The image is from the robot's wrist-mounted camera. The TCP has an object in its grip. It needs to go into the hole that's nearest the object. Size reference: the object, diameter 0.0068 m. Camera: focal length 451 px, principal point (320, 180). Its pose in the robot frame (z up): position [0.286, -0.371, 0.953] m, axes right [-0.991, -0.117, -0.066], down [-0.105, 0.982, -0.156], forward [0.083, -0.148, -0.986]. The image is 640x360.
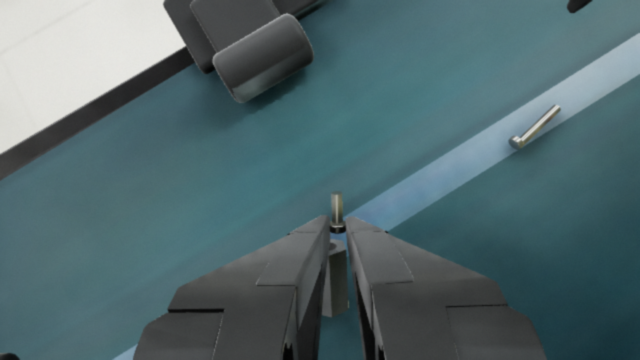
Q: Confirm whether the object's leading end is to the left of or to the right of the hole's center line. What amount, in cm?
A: right, 0.4 cm
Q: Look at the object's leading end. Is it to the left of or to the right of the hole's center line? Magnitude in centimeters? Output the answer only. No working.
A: right, 0.4 cm
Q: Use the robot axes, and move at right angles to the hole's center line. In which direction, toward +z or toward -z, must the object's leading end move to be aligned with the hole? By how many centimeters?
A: -z, 0.7 cm
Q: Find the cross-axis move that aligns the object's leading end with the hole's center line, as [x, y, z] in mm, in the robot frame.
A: [5.3, -2.9, -7.3]
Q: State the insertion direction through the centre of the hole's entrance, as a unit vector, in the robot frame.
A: [-0.12, 0.89, -0.44]
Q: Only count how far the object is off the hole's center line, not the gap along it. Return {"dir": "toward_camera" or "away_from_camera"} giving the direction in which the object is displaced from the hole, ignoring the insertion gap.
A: {"dir": "toward_camera"}
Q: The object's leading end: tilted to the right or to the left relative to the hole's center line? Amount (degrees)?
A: left, 0.7°
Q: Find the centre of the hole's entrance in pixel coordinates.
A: (326, 246)
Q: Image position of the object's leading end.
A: (338, 230)
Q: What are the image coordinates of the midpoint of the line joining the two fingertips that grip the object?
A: (337, 224)
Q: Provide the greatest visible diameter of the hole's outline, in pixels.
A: 19 px
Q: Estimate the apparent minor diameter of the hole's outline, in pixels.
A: 9 px
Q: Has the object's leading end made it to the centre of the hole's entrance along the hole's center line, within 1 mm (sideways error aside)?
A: no
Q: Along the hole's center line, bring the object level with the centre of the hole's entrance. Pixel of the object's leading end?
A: (339, 255)
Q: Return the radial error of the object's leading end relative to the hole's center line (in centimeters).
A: 0.9 cm
